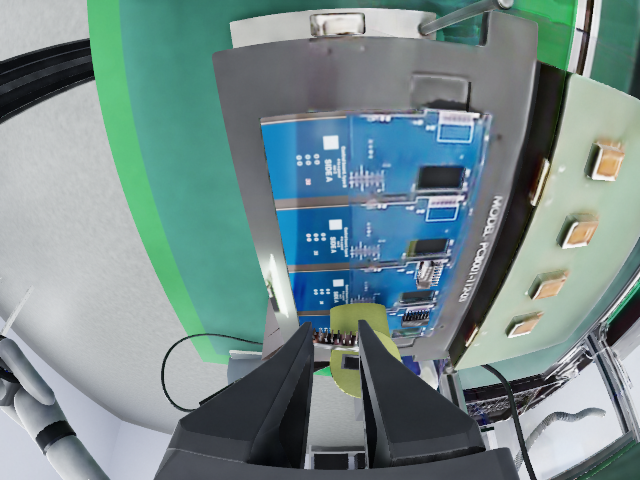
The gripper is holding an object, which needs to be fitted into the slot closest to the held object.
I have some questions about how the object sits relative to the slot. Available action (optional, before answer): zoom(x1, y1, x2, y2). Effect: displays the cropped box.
zoom(250, 290, 400, 440)
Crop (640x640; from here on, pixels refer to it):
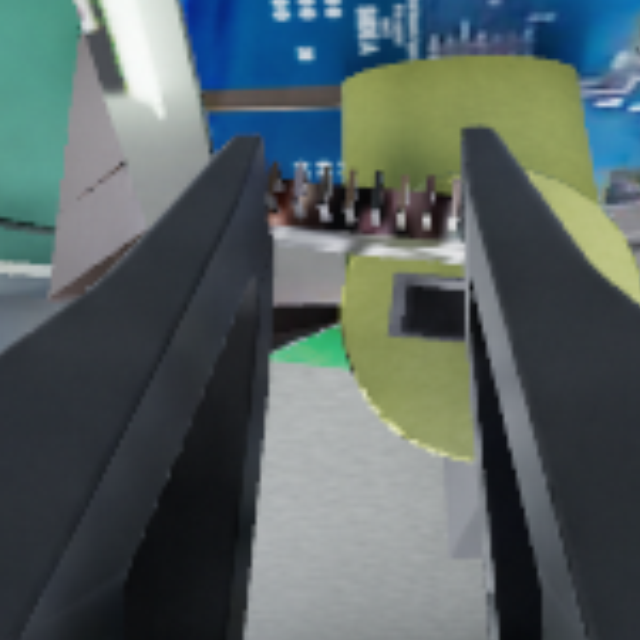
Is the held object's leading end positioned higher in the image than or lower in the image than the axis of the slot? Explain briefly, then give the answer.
Leading end at [368, 233], slot at [494, 312]
Gap along the axis ≈ 27.8 mm
Pushed straight in, it lands at [370, 268]
Its miss has a component of 48.5 px toward the top of the picture
Scale that way ≈ 7.63 px/mm
Offset = 48.5 / 7.63 = 6.4 mm
Final answer: higher
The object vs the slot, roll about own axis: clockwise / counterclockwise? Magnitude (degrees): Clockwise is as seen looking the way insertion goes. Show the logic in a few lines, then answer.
Across its leading end, its midline runs from [273, 223] to [465, 241]
Matched to the slot, that would run from [272, 223] to [465, 240]
So it's rolled about 0°
Final answer: 0°
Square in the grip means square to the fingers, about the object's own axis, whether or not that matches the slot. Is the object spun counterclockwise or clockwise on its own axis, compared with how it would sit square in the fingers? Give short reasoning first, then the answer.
Across its leading end, its midline runs from [273, 223] to [465, 241]
Square in the fingers, that would run from [271, 234] to [465, 229]
So it's rolled about 7° clockwise
Final answer: clockwise
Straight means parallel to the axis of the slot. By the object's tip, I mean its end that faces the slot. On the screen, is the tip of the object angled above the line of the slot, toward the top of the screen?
No
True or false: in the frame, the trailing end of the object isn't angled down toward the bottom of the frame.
True
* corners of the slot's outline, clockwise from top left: [407, 276], [586, 289], [582, 346], [401, 333]
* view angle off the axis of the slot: 8°
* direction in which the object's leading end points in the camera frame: [0.09, 0.59, 0.80]
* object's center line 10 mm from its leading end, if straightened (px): [367, 216]
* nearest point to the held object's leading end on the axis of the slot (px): [517, 285]
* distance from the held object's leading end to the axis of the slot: 16.8 mm
